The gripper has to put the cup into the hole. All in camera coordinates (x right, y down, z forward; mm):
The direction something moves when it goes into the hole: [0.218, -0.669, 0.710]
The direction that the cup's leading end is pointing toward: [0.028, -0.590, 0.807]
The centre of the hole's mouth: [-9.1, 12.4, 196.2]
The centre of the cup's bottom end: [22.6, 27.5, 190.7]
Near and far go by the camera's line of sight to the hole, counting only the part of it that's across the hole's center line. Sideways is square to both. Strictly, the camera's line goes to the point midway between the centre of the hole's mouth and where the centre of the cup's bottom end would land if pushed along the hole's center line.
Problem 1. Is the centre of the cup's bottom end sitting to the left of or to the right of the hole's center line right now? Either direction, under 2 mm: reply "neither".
Right

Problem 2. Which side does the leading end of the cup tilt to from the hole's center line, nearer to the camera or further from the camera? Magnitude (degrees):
9 deg further

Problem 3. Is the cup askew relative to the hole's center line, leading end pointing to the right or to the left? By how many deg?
10 deg left

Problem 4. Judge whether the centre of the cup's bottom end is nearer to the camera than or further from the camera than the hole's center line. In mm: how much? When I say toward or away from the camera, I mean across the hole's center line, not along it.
2 mm further
